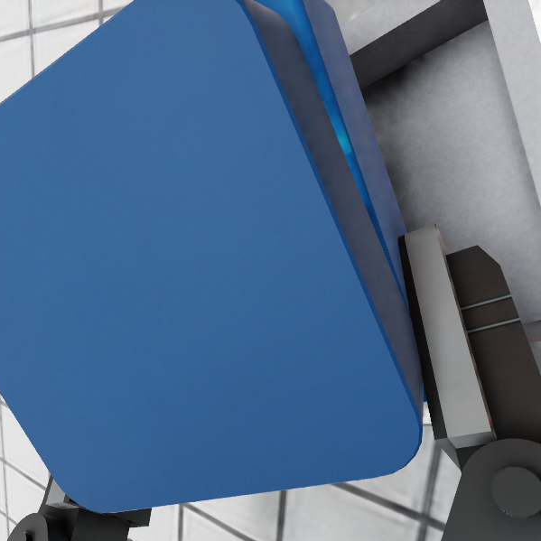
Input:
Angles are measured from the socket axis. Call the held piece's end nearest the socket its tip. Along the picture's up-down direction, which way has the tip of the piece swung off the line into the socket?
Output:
Upward

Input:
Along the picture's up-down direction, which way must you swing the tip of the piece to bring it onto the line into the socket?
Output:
Downward

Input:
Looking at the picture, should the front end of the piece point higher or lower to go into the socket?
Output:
lower

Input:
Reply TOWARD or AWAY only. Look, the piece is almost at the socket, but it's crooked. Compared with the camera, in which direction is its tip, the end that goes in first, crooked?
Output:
AWAY

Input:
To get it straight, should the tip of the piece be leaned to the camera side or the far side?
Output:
Lean it 14° to the camera side.

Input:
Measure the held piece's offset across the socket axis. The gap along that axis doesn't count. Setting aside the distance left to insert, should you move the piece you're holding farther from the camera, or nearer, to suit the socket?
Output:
Nearer

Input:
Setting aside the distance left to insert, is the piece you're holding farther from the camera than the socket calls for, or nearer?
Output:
Farther
